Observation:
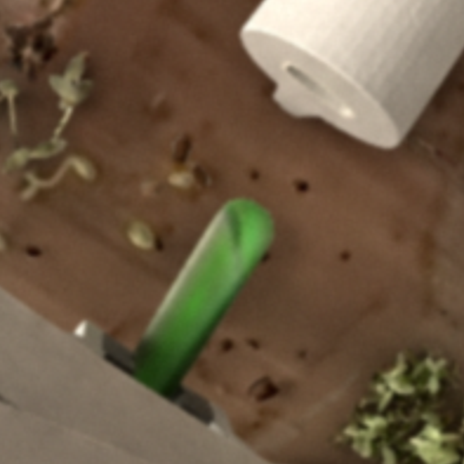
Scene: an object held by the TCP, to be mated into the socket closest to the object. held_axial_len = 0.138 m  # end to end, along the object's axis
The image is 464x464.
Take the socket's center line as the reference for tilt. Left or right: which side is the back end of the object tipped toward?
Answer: Right

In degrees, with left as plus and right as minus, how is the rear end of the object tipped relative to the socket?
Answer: -3.0°

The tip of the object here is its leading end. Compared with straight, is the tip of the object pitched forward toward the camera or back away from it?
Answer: The tip is pitched back away from the camera.

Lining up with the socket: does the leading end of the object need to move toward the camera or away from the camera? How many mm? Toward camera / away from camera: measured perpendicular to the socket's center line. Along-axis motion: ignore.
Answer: Unclear from this view: probably between 3.0 mm toward and 8.0 mm away. A closer look or another angle would help.

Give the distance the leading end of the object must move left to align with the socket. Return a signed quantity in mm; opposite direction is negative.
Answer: +5.0

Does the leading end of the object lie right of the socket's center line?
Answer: yes
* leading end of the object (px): (258, 206)
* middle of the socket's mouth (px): (318, 90)
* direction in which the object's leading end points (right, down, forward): [0.54, -0.83, 0.15]
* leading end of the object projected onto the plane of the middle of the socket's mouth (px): (334, 100)
